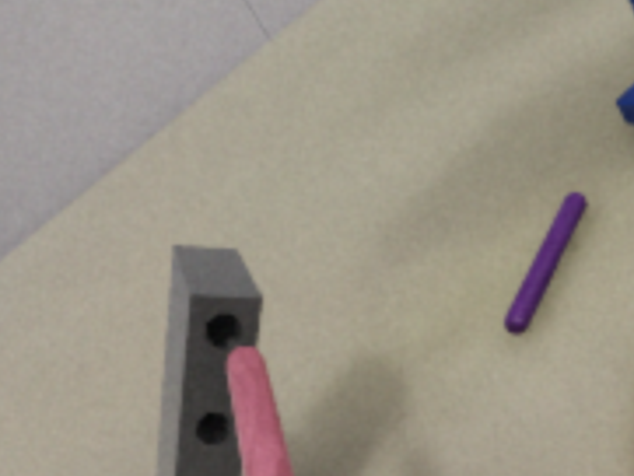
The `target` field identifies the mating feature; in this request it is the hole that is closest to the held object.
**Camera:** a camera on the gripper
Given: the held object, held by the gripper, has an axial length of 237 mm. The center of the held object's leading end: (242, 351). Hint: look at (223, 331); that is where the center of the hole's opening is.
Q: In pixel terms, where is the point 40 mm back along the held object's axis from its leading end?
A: (259, 429)
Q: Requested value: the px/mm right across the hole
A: 3.8
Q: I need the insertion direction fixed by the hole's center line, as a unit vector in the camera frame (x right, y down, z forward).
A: [-0.21, -0.46, 0.86]
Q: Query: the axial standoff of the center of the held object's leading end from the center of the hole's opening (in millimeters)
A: 14.3 mm
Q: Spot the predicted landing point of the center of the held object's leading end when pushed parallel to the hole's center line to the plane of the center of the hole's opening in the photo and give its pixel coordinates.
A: (233, 330)
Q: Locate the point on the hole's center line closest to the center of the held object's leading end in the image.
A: (232, 353)
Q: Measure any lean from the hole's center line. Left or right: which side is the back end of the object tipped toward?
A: Left
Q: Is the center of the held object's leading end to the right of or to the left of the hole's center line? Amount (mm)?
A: right, 2.6 mm
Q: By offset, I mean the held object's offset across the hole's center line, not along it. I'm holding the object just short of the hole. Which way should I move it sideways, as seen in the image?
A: Left.
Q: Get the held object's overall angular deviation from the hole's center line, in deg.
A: 5°
